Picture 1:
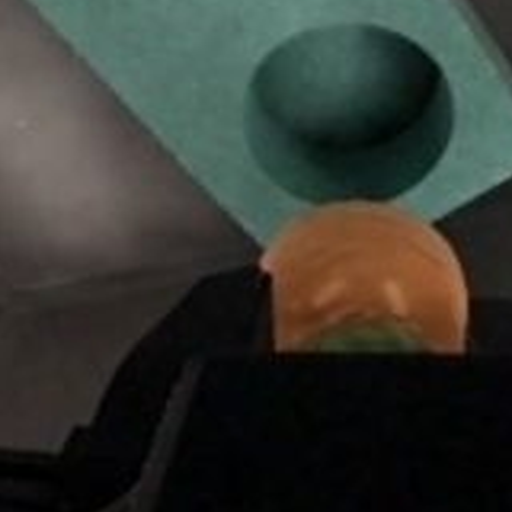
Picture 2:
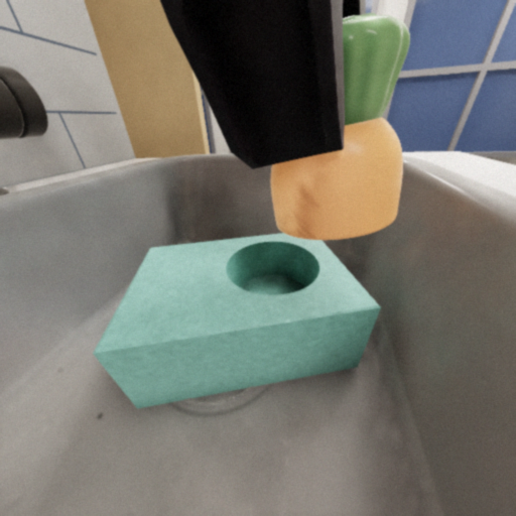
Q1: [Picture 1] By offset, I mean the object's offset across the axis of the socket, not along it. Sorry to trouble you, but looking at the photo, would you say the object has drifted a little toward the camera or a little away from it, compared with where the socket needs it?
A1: away
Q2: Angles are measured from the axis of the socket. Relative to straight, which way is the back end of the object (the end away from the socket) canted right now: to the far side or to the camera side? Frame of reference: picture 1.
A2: Camera side
